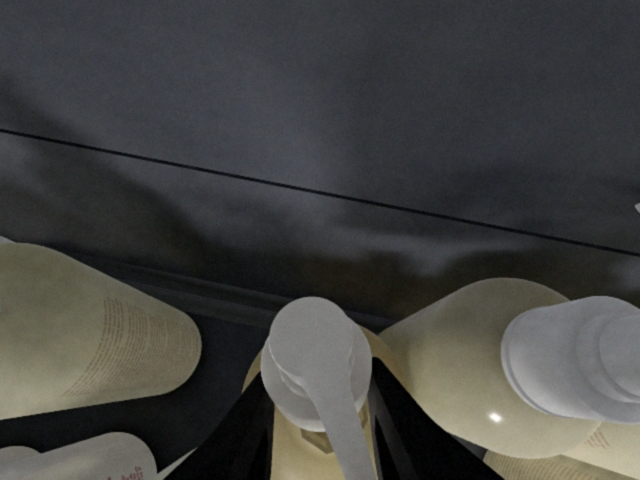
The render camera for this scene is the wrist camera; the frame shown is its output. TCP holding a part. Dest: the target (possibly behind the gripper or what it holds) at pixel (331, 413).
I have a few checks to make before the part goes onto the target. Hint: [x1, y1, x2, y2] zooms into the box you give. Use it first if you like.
[190, 250, 420, 480]
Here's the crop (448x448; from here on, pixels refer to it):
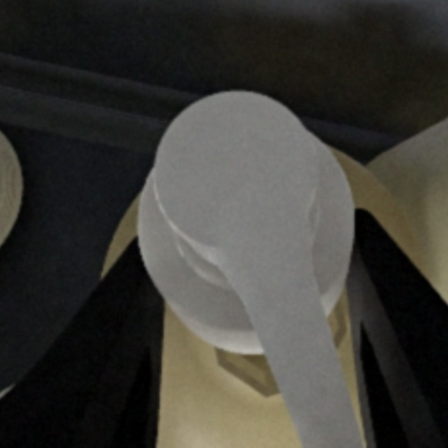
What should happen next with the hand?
Tilt the part's tail end 5° right and 13° toward the bottom of the picture, pivoting on its leading end. Shift the part 4 mm right and 11 mm toward the bottom of the picture. Then slide it straight on.
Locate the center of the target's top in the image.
(276, 317)
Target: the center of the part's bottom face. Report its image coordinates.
(252, 247)
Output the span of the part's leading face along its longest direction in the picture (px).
199
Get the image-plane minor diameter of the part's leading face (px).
190
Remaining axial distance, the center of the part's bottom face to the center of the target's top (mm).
Unclear from nearly end-on: probably 14 to 28 mm. A look from the side would settle it.
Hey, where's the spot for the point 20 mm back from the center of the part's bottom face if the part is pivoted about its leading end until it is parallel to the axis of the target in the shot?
(257, 249)
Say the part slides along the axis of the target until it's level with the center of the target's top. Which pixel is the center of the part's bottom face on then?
(250, 246)
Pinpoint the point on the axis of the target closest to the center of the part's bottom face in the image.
(282, 328)
